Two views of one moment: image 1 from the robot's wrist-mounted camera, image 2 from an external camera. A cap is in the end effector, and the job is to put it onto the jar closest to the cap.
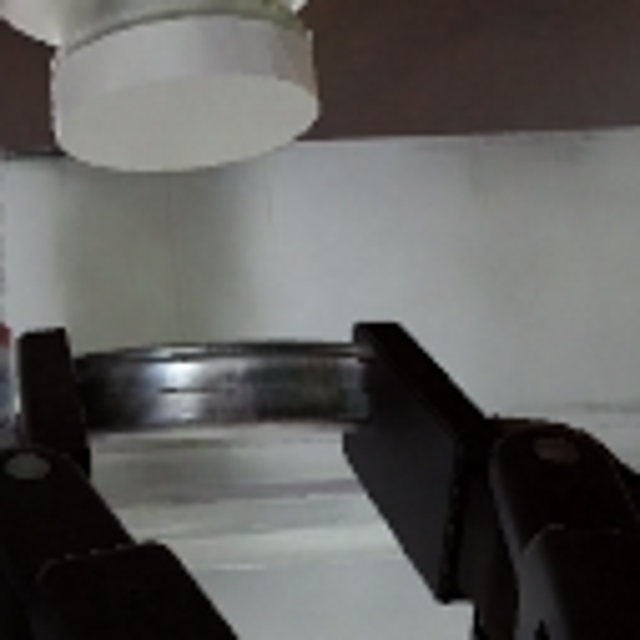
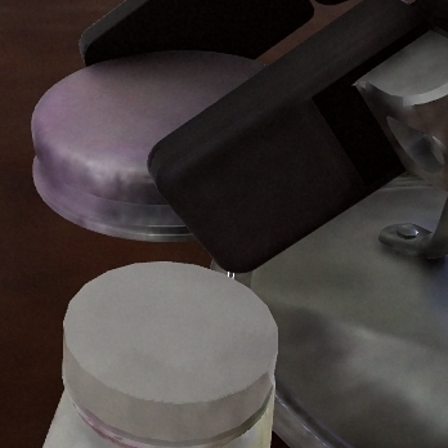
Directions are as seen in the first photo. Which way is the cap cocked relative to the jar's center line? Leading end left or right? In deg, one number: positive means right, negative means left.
3
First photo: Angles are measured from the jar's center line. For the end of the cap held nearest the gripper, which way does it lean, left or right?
left
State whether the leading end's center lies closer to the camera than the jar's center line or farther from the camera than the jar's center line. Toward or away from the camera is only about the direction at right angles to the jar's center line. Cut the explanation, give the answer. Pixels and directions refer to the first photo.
Farther
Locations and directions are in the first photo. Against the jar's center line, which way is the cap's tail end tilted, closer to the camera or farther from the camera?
Farther
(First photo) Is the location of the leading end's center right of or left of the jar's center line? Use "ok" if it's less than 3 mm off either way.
ok
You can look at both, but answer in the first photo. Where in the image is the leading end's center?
(211, 356)
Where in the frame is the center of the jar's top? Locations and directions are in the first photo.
(186, 127)
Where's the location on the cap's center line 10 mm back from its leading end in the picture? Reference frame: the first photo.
(215, 428)
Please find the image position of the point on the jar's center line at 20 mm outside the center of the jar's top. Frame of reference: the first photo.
(199, 258)
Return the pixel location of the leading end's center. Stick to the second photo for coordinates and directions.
(172, 163)
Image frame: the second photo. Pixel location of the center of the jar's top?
(170, 324)
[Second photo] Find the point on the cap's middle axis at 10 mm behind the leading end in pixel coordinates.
(170, 106)
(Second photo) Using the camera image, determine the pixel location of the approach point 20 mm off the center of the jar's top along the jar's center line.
(177, 232)
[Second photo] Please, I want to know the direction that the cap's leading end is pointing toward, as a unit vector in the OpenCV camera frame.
[0.07, 0.86, 0.51]
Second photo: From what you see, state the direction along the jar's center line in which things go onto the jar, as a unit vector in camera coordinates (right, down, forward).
[-0.02, 0.85, 0.52]
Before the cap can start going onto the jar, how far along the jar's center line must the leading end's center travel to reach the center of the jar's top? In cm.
3.38 cm
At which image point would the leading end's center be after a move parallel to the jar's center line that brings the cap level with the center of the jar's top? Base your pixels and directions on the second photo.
(160, 327)
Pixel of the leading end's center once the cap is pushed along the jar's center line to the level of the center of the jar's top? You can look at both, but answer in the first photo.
(187, 132)
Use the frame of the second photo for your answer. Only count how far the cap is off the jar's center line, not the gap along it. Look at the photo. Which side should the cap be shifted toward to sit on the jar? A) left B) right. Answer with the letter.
B
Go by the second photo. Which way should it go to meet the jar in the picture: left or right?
Right
